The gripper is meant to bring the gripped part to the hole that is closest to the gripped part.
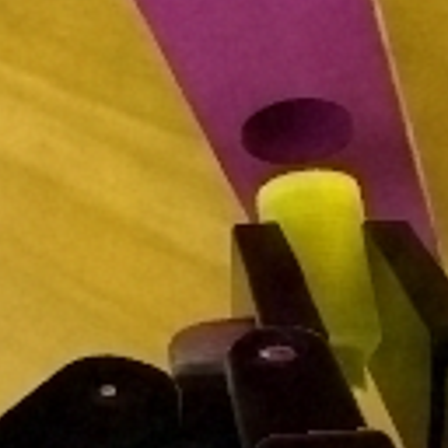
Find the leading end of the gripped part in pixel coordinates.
(307, 192)
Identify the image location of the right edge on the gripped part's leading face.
(358, 186)
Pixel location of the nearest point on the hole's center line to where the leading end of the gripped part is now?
(306, 197)
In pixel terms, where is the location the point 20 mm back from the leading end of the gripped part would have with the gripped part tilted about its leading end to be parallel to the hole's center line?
(324, 308)
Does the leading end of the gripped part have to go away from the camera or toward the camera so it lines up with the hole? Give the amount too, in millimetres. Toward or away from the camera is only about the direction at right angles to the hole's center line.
Away, 2 mm
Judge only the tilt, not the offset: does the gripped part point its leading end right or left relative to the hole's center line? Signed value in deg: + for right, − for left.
+1
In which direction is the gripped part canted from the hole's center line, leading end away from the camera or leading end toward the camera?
Toward
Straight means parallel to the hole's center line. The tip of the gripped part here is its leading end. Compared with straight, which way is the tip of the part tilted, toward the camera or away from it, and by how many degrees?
Toward the camera, 6°
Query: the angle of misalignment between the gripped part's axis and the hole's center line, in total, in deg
6 degrees
